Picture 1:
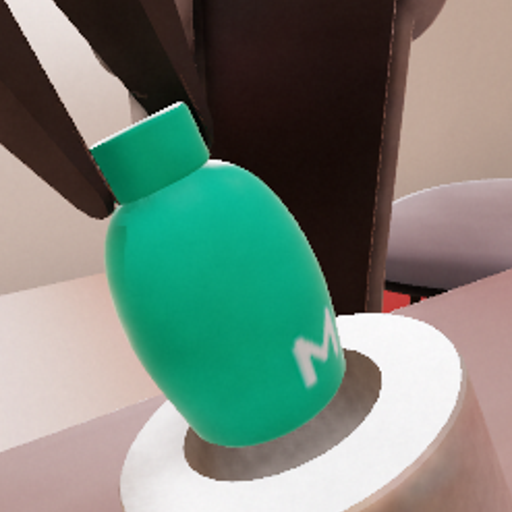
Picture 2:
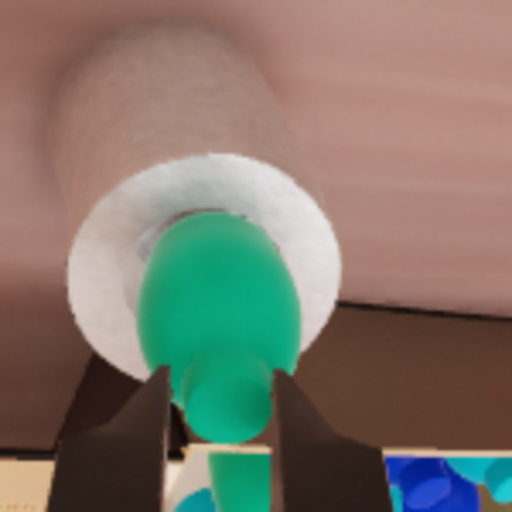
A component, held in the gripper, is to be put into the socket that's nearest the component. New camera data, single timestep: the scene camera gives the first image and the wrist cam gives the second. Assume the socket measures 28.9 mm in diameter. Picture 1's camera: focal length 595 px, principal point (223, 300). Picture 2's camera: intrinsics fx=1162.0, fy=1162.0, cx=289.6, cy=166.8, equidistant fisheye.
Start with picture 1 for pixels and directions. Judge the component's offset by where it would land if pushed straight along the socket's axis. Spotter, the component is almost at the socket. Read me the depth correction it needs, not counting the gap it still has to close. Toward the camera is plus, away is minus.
+3 mm
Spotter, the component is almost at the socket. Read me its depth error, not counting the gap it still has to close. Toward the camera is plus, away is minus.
-3 mm
